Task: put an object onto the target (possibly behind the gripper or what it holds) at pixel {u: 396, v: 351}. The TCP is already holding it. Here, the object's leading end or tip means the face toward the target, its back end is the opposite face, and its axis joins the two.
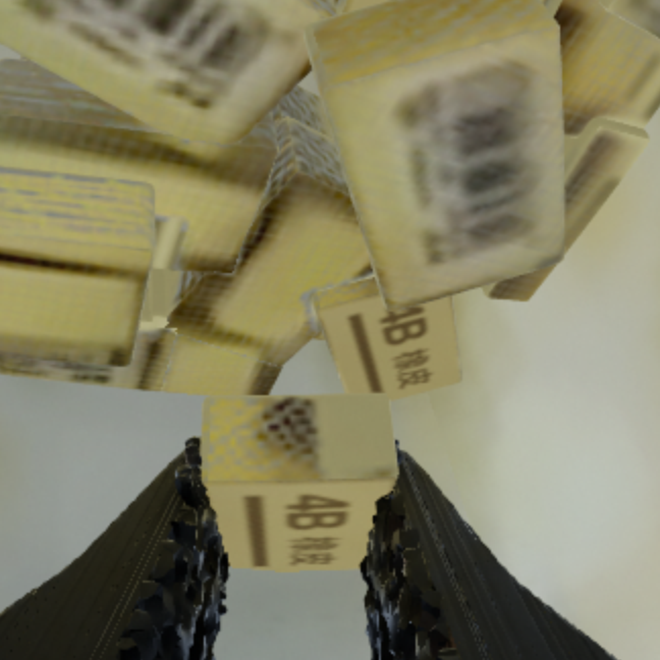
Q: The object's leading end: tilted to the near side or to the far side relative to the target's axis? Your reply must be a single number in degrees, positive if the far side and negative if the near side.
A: -1.1

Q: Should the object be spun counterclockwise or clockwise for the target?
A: Counterclockwise

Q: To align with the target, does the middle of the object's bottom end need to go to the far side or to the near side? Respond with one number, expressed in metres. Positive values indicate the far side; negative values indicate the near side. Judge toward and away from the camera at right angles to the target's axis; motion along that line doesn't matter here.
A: +0.0022

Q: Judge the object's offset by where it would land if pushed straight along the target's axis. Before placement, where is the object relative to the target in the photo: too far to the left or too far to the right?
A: It's too far to the left.

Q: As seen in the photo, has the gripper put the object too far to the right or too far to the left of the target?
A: It has put it too far to the left.

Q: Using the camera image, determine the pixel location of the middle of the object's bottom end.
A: (295, 454)

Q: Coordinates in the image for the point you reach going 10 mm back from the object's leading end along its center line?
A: (298, 526)

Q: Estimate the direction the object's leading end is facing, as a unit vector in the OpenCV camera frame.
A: [-0.06, -0.75, 0.66]

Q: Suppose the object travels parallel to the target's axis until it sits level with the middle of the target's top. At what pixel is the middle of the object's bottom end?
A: (280, 367)

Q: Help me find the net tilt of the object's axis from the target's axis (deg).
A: 6.8 deg
